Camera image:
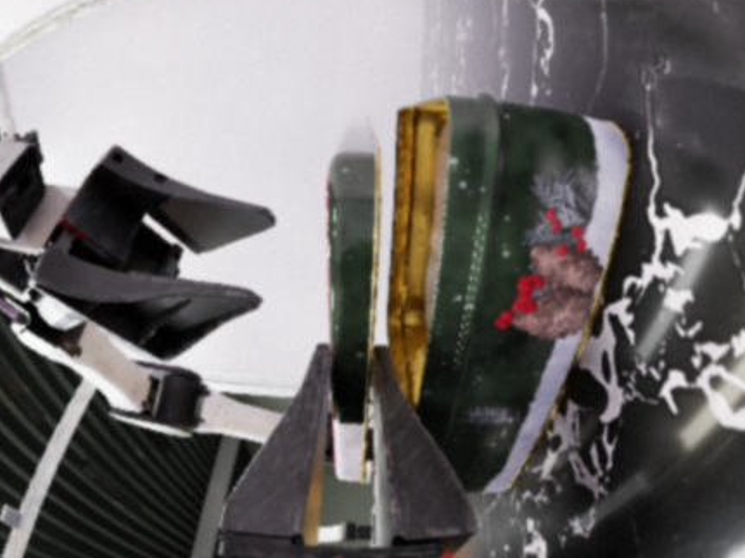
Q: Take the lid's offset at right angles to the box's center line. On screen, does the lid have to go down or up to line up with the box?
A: Up
